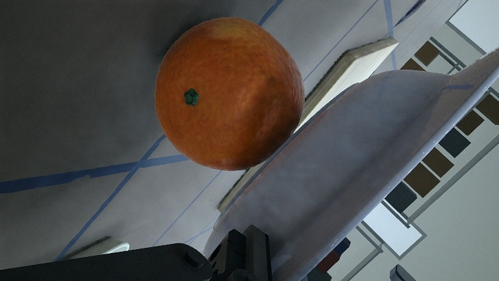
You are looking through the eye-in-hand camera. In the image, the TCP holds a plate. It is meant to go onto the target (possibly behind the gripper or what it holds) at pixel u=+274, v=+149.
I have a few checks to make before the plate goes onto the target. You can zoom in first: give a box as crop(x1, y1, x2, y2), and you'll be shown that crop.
crop(170, 41, 410, 281)
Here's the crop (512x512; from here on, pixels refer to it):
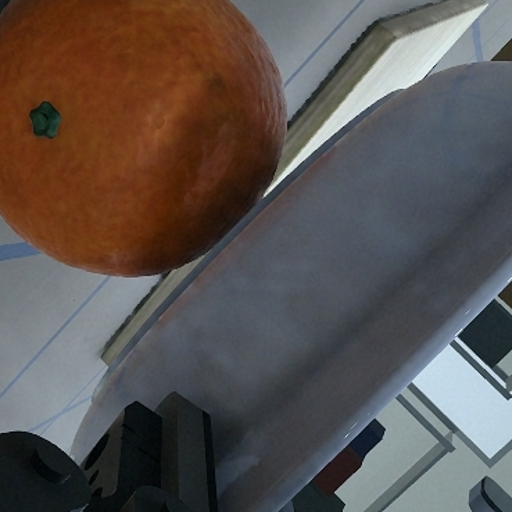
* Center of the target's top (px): (221, 232)
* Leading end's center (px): (250, 249)
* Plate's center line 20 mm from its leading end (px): (310, 310)
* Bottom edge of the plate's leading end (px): (96, 403)
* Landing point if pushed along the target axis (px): (226, 226)
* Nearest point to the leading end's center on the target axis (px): (245, 255)

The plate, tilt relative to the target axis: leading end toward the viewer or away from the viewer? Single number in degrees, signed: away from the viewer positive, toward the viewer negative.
0

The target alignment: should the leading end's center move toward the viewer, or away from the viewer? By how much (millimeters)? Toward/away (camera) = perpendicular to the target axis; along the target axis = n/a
Can't tell exactly from this view: somewhere between 5 mm toward and 5 mm away. I'd look again from closer, or from another side.
